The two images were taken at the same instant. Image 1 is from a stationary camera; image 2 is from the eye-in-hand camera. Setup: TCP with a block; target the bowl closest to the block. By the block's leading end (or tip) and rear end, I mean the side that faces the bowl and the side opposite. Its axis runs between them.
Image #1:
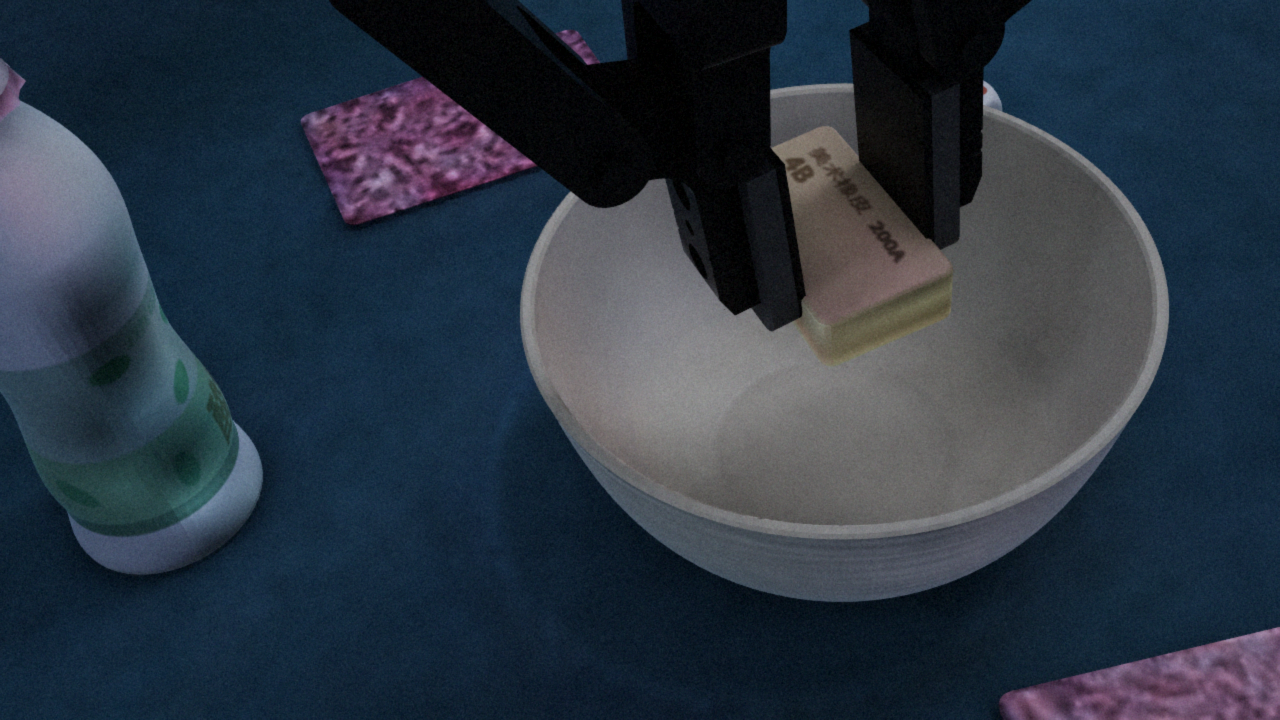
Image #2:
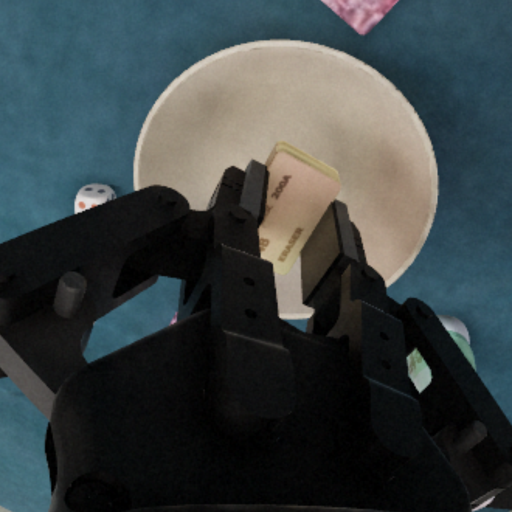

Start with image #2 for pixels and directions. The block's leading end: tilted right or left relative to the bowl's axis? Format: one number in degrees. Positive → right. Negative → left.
-6
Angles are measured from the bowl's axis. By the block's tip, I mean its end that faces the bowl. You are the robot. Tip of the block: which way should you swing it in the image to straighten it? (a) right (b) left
a
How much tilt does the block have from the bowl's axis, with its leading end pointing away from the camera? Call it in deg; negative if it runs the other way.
3
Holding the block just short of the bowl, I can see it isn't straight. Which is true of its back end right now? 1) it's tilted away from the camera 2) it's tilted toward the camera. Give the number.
2
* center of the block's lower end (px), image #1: (830, 265)
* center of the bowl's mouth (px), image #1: (833, 274)
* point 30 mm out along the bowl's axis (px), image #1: (833, 144)
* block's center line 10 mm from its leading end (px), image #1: (828, 229)
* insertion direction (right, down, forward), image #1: [0.10, 0.67, 0.73]
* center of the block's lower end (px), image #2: (282, 202)
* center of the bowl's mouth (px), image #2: (281, 198)
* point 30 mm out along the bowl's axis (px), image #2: (272, 240)
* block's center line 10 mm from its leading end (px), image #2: (282, 214)
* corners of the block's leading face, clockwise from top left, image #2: (278, 137), (341, 169), (285, 260), (226, 234)
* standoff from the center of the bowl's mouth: 2 mm
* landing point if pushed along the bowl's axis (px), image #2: (282, 199)
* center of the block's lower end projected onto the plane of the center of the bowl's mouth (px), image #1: (830, 275)
